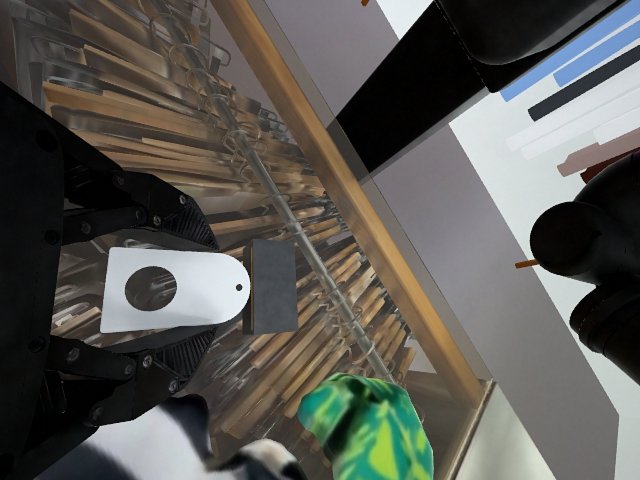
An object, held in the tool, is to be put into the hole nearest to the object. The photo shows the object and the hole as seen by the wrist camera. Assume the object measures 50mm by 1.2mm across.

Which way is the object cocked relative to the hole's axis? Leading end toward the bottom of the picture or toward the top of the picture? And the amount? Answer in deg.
0.4 degrees up
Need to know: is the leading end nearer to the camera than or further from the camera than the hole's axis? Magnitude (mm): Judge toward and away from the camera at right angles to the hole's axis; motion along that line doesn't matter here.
Can't tell exactly from this view: probably between 7 mm nearer and 4 mm further. A closer look or another angle would help.
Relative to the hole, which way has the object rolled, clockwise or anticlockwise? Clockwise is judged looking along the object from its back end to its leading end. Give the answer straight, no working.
Clockwise
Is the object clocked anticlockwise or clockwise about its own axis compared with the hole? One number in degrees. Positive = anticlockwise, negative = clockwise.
-7.4
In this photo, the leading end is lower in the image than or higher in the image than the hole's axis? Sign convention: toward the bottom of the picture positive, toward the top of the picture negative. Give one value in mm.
0
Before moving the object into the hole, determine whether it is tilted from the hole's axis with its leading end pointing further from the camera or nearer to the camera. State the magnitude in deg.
4.0 degrees further
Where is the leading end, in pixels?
[250, 287]
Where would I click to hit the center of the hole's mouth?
[251, 287]
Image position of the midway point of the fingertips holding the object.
[202, 287]
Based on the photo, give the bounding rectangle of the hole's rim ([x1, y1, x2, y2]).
[251, 254, 252, 321]
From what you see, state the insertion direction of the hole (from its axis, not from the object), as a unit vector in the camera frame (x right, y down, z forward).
[0.86, 0.08, 0.50]
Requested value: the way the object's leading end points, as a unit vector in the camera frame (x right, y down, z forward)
[0.82, 0.09, 0.56]
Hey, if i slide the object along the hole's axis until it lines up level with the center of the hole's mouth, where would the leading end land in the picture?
[253, 287]
